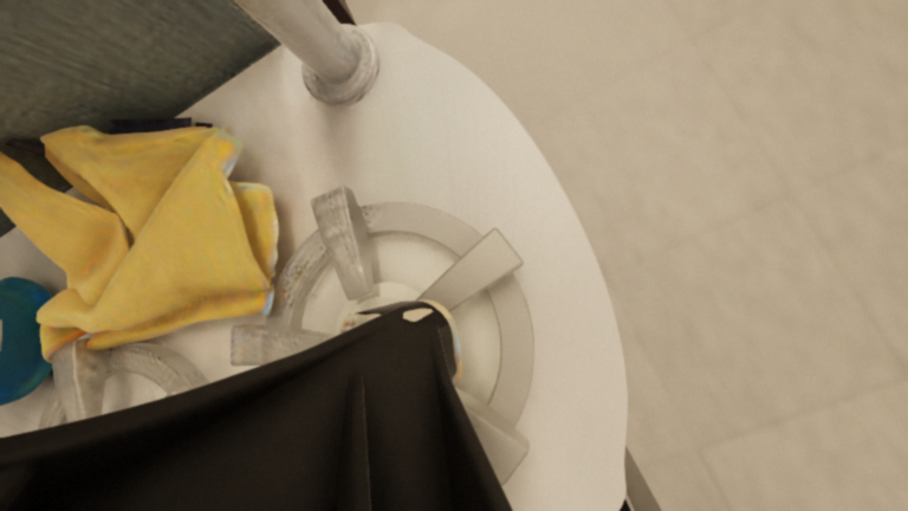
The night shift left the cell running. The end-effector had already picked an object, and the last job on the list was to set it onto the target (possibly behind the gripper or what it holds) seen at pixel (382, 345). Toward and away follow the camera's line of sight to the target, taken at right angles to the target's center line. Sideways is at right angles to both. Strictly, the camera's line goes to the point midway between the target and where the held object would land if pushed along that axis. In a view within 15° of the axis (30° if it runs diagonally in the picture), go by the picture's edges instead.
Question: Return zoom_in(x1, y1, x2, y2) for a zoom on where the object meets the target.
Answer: zoom_in(210, 110, 600, 500)
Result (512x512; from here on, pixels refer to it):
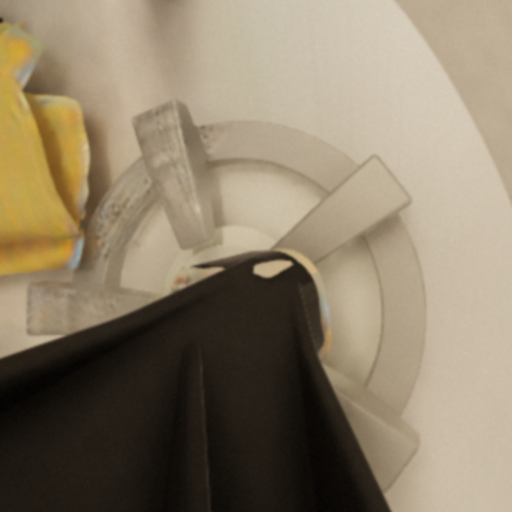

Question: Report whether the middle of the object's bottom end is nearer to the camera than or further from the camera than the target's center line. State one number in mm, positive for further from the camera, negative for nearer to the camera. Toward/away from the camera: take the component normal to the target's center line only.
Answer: -29.2

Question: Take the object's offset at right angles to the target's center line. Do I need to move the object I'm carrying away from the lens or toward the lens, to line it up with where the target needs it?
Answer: I need to move it away from the lens.

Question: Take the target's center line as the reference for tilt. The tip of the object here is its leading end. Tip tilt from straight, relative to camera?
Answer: 28° toward the camera.

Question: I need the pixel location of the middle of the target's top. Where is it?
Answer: (227, 308)

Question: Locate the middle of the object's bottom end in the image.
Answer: (288, 303)

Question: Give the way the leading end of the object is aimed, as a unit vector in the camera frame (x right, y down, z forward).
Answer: [0.60, -0.16, 0.78]

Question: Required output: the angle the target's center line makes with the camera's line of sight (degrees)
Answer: 26°

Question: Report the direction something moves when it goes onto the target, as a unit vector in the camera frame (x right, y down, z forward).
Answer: [0.22, 0.06, 0.97]

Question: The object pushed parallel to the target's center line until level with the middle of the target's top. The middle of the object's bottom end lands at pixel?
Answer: (311, 289)
